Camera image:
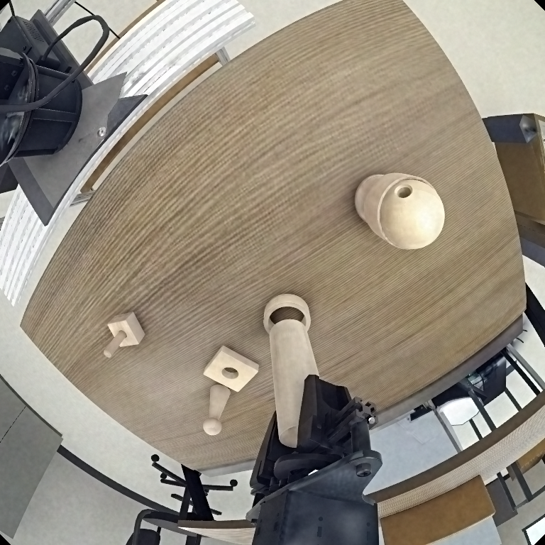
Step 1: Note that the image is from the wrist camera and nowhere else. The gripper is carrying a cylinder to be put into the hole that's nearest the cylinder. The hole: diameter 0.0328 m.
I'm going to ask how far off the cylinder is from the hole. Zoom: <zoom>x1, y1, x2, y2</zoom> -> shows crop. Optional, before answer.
<zoom>180, 280, 350, 450</zoom>
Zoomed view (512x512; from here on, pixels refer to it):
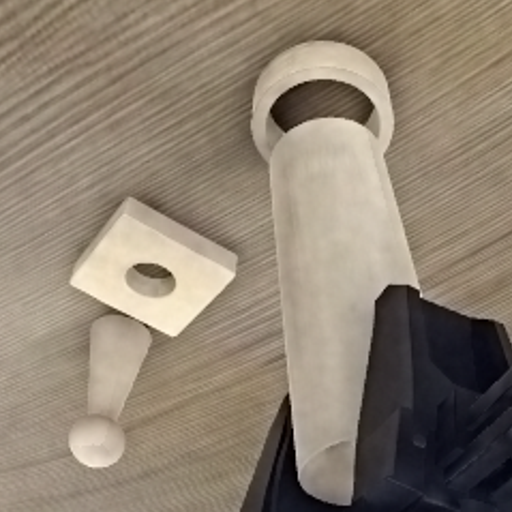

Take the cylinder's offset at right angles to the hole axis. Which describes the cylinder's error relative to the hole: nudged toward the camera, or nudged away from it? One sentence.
It's nudged toward the camera.

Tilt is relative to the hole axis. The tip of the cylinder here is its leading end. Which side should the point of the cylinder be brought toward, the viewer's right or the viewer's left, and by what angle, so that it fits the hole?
The viewer's right, 5°

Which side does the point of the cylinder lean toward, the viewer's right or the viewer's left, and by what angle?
The viewer's left, 5°

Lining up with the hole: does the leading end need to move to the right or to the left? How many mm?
0.4 mm left

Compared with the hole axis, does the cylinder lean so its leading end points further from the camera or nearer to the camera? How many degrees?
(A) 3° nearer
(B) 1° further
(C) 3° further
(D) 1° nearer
A

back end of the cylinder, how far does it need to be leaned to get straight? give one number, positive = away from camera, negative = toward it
-3°

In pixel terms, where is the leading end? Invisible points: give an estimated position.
(325, 161)

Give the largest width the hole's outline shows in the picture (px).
114

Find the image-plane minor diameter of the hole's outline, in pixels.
93

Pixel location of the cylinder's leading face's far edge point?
(327, 202)

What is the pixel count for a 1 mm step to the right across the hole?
3.5

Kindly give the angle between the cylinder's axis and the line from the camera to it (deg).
40

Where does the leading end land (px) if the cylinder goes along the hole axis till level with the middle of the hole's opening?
(323, 112)
